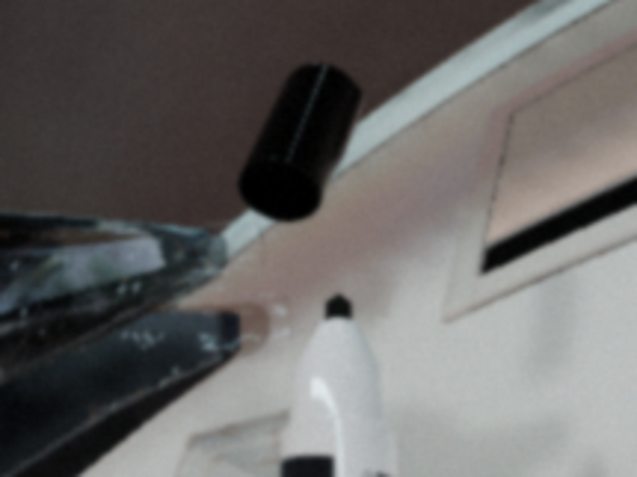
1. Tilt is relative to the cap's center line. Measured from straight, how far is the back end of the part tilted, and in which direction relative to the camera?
7°, away from the camera
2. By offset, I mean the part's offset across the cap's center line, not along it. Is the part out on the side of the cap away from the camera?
No
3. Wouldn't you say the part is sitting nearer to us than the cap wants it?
Yes
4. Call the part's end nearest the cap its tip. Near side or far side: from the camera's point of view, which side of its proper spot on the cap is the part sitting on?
Near side
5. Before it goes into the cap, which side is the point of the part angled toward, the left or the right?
It's angled toward the left.
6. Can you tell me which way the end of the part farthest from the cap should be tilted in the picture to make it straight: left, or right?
Left
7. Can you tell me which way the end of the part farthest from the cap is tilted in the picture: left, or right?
Right
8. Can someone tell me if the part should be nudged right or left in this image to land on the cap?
It should be nudged left.
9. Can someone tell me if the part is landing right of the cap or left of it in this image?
It's landing right of it.
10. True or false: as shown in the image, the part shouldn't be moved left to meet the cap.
False
